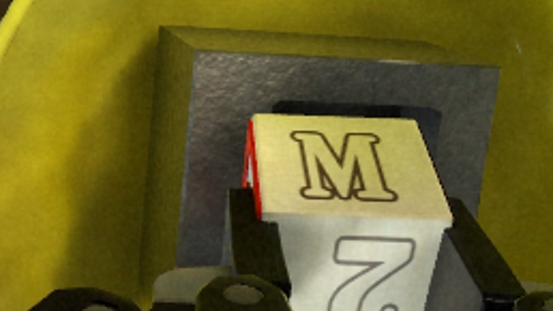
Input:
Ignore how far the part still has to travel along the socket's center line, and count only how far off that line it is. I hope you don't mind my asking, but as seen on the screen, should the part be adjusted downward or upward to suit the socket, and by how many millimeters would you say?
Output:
Downward, 6 mm
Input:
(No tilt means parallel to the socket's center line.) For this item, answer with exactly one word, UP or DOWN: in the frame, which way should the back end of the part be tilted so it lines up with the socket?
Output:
UP
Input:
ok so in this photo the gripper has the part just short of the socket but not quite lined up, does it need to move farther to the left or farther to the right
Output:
farther to the right
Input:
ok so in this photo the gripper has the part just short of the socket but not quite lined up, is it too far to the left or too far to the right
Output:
too far to the left
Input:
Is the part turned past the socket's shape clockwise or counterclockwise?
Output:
counterclockwise
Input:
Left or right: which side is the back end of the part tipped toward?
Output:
Left
